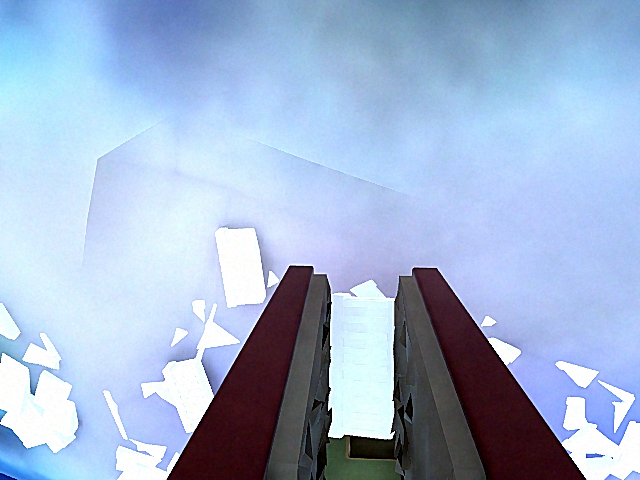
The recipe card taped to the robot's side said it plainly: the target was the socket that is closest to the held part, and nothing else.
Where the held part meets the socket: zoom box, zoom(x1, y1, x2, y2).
zoom(210, 190, 500, 480)
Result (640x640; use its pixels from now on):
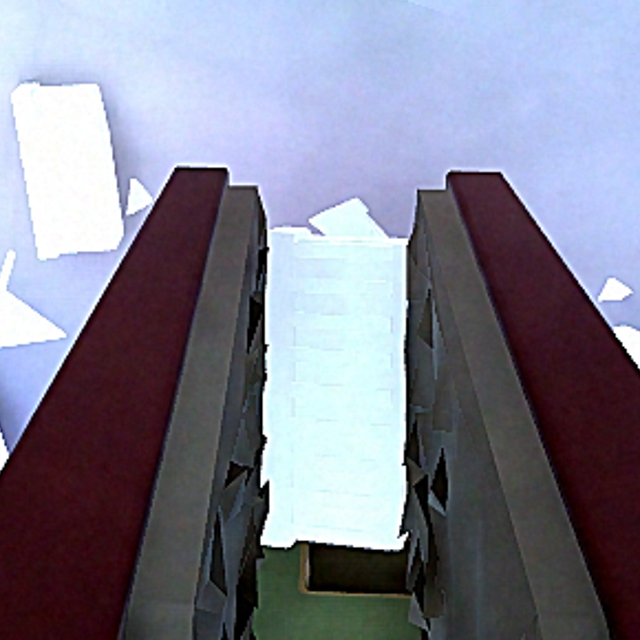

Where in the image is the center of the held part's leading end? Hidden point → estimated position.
[334, 541]

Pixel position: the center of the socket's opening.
[375, 565]

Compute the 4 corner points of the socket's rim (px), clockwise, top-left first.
[307, 537], [442, 542], [449, 596], [305, 591]

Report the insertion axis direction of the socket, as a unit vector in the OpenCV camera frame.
[0.03, 0.96, 0.27]

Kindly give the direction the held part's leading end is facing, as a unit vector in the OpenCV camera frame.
[-0.02, 1.00, -0.05]

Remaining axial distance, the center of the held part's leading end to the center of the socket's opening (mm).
8.6 mm

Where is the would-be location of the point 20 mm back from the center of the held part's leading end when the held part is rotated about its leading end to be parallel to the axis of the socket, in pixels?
[331, 262]

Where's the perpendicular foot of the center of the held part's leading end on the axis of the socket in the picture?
[375, 466]

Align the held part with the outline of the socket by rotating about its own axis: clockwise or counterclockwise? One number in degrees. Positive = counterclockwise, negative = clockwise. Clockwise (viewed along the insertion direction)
11

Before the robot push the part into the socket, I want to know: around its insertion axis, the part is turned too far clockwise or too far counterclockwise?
Too far clockwise

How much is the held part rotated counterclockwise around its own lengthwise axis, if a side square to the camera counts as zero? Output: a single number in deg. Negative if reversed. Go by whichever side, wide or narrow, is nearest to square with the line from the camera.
-11

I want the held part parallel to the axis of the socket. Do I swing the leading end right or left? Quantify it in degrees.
Right, 1°

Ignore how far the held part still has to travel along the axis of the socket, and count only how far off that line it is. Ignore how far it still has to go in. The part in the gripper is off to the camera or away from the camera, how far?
To the camera, 8.5 mm.

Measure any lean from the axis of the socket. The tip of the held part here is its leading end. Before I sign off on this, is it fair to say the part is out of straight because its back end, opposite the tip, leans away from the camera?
Yes

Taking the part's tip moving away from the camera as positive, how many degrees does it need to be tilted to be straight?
19°

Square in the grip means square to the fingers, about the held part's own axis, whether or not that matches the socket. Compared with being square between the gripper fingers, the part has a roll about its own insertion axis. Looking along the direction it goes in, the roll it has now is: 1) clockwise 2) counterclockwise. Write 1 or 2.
1

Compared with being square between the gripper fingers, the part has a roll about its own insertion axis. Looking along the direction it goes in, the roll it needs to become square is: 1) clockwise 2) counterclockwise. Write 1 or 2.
2

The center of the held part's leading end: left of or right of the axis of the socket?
Left
